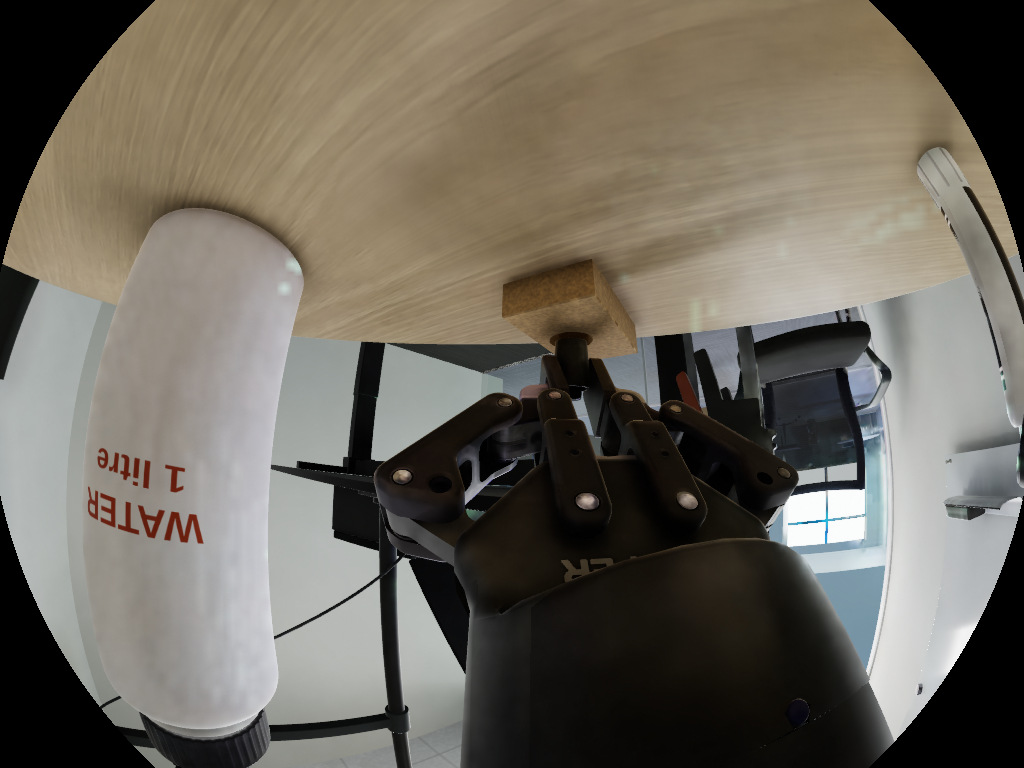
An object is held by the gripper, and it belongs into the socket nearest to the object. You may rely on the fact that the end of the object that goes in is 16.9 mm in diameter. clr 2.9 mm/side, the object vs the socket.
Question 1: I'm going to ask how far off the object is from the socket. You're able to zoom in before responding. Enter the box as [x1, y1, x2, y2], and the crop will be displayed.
[500, 290, 630, 420]
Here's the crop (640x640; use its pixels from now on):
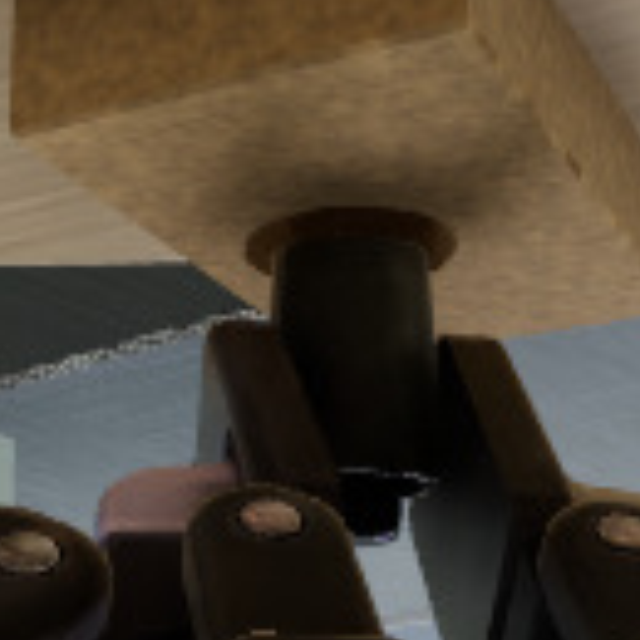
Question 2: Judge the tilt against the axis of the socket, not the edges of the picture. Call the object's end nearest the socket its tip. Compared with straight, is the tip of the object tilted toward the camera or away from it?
The tip is tilted 5° toward the camera.
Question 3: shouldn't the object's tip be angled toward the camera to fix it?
no
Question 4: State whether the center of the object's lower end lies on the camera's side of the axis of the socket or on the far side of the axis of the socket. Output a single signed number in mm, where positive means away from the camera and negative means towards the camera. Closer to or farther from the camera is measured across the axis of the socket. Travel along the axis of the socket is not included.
-10.3
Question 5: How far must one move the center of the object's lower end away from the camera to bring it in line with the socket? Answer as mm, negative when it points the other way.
+10.3
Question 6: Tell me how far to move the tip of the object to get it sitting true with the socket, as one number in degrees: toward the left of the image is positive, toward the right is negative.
2°
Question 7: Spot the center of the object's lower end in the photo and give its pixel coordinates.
(351, 256)
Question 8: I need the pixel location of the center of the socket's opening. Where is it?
(350, 249)
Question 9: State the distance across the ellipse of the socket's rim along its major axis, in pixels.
215 px
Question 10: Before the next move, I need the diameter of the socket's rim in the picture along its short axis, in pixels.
82 px
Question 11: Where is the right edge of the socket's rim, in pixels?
(458, 246)
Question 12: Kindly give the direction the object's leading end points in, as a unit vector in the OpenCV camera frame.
[0.04, -0.98, 0.18]
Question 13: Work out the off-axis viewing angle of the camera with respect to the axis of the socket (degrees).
67 deg
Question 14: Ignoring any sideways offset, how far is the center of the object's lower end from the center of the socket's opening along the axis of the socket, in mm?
5.1 mm
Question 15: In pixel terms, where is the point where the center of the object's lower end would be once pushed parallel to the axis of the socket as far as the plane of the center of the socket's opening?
(349, 210)
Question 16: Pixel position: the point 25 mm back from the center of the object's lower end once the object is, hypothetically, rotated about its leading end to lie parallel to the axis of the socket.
(359, 499)
